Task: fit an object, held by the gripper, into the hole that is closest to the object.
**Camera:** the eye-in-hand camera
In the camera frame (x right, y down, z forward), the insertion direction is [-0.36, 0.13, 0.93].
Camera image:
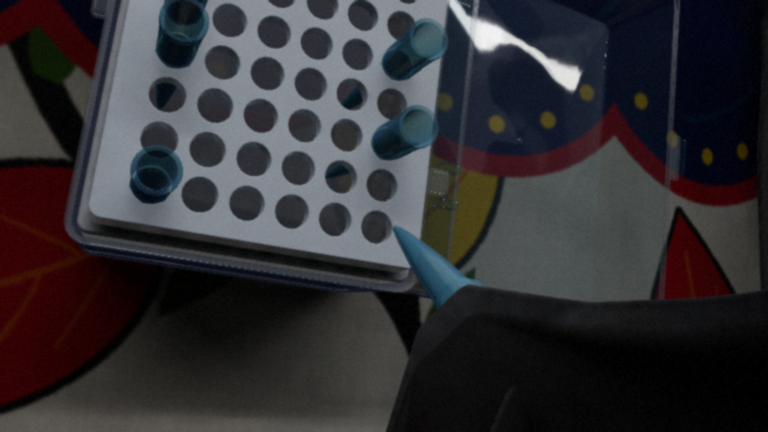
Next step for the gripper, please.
Tilt the object's rear end 16 degrees up in the image and 15 degrees farther from the camera, pivoting on its leading end. Then push it straight in.
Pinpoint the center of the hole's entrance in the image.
(376,227)
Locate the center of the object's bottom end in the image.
(395,228)
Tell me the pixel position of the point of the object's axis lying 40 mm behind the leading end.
(441,281)
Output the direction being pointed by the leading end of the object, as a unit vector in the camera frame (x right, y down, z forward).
[-0.18, -0.21, 0.96]
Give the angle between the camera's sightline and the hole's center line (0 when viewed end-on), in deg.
21 degrees
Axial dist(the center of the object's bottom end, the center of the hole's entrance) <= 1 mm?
no
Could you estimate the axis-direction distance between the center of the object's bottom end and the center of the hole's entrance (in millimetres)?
12.6 mm
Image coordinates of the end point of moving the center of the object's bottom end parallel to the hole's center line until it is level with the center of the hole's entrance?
(376,234)
